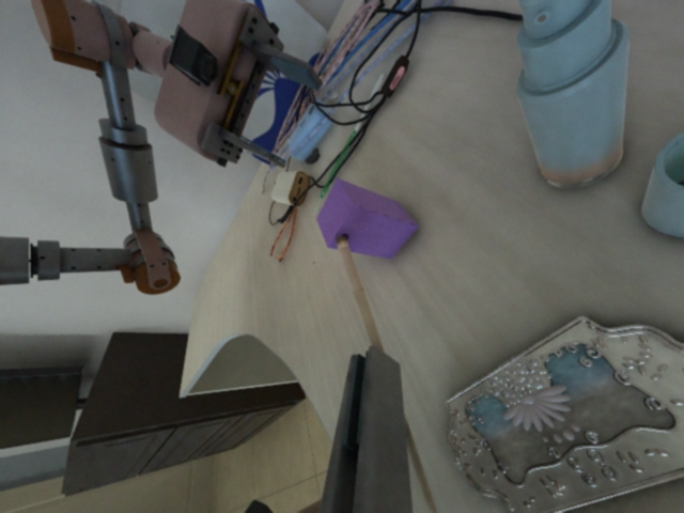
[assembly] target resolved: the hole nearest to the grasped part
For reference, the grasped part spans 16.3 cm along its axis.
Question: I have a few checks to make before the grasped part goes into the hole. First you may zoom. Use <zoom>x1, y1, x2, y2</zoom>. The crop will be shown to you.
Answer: <zoom>290, 190, 400, 300</zoom>
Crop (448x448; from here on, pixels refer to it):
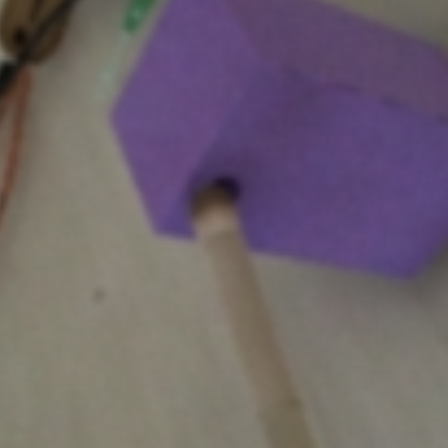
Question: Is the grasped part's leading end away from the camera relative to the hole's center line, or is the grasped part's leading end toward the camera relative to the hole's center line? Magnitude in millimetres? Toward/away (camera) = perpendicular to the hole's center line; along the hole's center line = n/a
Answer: Toward, 4.1 mm
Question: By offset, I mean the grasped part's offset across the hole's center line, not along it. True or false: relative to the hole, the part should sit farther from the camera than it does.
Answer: True
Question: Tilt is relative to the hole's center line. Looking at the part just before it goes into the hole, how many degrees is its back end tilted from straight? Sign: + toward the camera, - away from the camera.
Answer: -7.9°
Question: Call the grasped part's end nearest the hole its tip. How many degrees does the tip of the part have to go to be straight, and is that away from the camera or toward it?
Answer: 7.9°, away from the camera
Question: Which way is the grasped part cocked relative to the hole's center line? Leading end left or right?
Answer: Right
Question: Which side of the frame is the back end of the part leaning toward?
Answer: Left
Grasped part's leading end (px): (205,192)
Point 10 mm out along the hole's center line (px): (234,229)
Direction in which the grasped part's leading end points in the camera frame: [-0.26, -0.81, 0.53]
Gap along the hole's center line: 1.0 mm
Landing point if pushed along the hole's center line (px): (203,189)
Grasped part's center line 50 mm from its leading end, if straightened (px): (293,381)
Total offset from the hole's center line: 4.6 mm
